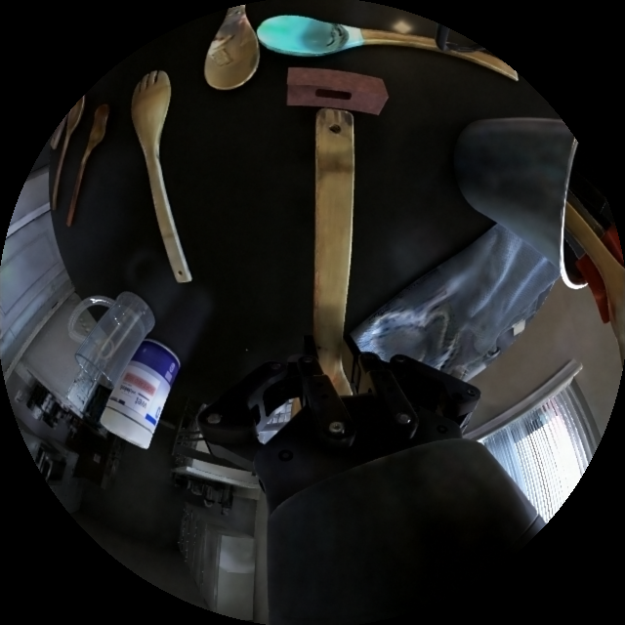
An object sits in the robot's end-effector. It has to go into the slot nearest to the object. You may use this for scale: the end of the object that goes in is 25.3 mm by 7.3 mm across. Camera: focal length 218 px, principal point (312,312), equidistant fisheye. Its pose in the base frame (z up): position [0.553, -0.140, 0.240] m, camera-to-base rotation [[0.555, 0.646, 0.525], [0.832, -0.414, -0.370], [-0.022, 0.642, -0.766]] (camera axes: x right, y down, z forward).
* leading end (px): (335,110)
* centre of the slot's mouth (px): (333,94)
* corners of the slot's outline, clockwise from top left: (315,88), (353,92), (350,100), (314,96)
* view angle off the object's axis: 56.8°
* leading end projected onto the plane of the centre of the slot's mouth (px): (333,94)
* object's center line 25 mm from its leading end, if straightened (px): (337,134)
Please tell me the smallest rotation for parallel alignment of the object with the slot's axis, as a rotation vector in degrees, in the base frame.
[-9, -12, 2]
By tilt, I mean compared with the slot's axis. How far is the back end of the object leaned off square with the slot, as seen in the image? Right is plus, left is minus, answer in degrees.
-4.4°
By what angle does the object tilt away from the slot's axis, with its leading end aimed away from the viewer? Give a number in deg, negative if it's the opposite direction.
-14.6
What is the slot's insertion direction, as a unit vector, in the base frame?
[-0.70, 0.43, -0.57]
